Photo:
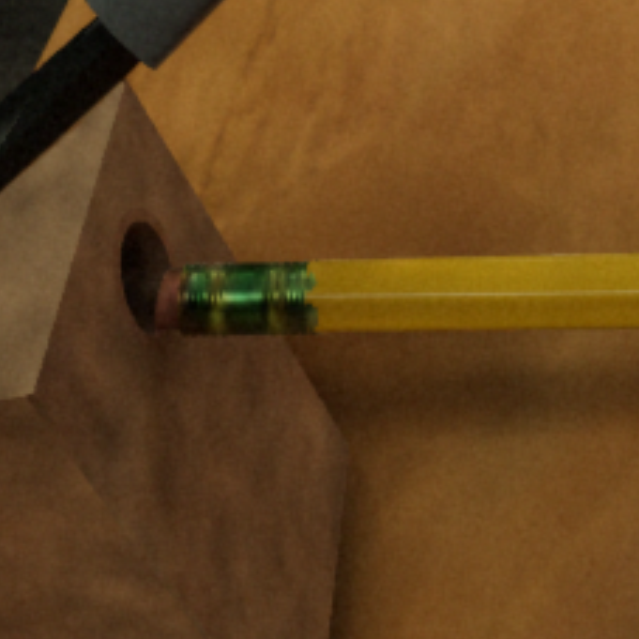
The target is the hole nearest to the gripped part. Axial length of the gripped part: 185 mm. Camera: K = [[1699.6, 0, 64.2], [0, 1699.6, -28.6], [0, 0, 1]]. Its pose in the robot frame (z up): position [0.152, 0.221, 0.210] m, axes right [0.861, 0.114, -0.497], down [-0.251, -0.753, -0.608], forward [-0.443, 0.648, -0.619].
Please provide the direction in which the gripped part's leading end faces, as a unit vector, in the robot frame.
[-0.97, 0.04, 0.23]
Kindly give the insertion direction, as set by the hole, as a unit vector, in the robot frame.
[-1.00, 0.00, 0.00]
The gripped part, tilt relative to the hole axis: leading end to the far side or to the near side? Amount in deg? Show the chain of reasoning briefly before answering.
If it were straight, the gripped part would be seen about 64° from end-on
It's seen about 74° from end-on
Its rear end leans 74 - 64 = 10° to the far side, so its leading end points to the near side
Answer: Near side, 10°
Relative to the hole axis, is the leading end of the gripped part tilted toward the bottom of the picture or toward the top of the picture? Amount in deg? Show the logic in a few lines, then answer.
Leading end at (154, 301)
30 mm back along its center line: (416, 297)
If it were straight, that would be at (400, 255)
The difference has a component of 45.1 px toward the bottom of the picture
At about 9.4 px/mm, that's 45.1 / 9.4 = 4.8 mm
Its rear end leans asin(4.8 / 30) = 9° that way, so its leading end points toward the top of the picture
Answer: Up, 9°
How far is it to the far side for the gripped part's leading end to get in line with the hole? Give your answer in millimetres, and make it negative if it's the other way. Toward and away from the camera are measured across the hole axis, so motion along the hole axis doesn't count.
1.1
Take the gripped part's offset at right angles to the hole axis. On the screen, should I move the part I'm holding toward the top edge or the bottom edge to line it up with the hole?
top
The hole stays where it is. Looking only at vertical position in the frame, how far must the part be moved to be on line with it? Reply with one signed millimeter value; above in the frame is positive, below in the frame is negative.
+2.7 mm
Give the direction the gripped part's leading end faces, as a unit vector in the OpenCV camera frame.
[-0.95, 0.08, 0.32]
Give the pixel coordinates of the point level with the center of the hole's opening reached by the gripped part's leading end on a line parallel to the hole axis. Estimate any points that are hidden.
(148, 302)
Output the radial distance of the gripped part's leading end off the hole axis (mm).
2.9 mm
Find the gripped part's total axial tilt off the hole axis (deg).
13°
